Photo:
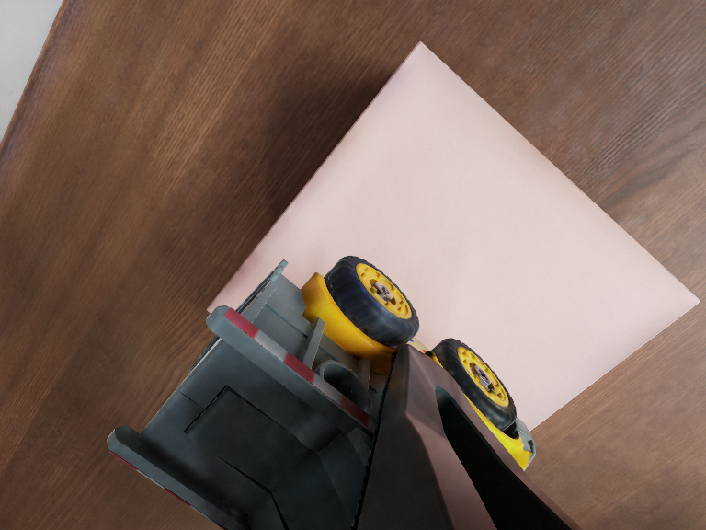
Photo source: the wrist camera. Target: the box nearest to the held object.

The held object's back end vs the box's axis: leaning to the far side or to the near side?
Far side

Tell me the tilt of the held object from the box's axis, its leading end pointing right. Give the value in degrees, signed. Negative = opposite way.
-5

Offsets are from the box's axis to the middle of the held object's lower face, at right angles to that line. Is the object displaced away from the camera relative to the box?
No

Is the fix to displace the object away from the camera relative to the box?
Yes
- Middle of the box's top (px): (427, 306)
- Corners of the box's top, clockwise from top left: (419, 39), (703, 301), (433, 506), (204, 310)
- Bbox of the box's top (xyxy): [204, 39, 703, 506]
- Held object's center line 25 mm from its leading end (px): (366, 412)
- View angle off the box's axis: 21°
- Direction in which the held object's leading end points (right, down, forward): [0.09, -0.34, 0.94]
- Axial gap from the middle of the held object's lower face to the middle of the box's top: 76.0 mm
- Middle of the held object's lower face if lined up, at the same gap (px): (427, 381)
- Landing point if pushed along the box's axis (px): (389, 297)
